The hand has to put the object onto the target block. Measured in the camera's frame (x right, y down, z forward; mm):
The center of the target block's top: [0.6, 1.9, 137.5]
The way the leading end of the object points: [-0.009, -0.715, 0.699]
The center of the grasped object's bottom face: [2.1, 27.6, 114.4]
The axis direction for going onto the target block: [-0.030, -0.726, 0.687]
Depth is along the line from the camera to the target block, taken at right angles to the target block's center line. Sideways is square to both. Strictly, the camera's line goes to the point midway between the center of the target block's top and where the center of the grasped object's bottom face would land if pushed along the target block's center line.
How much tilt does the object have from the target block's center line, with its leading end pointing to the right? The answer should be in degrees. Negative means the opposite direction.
1
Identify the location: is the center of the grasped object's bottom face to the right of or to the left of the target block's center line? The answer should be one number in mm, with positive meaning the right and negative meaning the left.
0.5
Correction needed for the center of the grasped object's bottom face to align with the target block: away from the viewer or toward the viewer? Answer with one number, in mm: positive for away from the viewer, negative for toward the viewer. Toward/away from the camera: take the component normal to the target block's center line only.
-0.9
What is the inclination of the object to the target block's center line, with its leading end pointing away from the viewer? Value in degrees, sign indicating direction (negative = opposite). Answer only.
1
